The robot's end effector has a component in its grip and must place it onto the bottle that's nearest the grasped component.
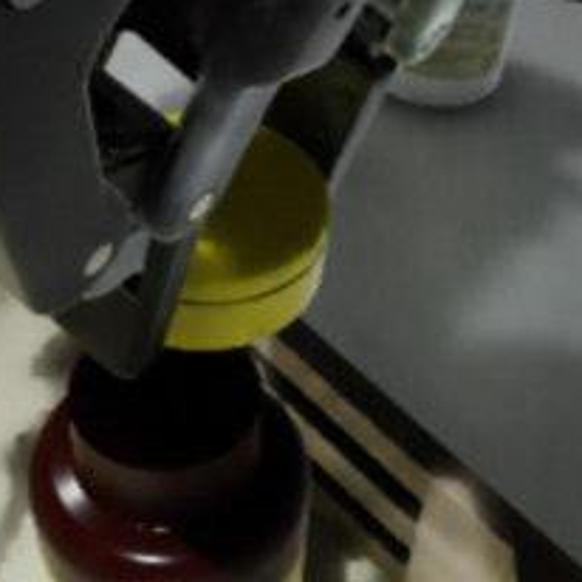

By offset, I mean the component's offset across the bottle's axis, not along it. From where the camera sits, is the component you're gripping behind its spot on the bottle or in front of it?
Behind

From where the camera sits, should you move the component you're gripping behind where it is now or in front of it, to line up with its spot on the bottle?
In front

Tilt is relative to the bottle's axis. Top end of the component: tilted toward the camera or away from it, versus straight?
Toward

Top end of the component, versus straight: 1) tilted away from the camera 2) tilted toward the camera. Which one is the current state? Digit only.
2

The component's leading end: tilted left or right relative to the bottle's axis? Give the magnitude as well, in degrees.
left, 4°

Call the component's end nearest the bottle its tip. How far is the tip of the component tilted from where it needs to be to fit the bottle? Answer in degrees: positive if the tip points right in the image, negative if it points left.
-4°

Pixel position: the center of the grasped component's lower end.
[198, 255]

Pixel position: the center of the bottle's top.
[164, 390]

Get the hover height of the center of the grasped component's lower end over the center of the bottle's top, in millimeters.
15 mm

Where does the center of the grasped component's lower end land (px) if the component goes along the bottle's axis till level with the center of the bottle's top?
[197, 318]
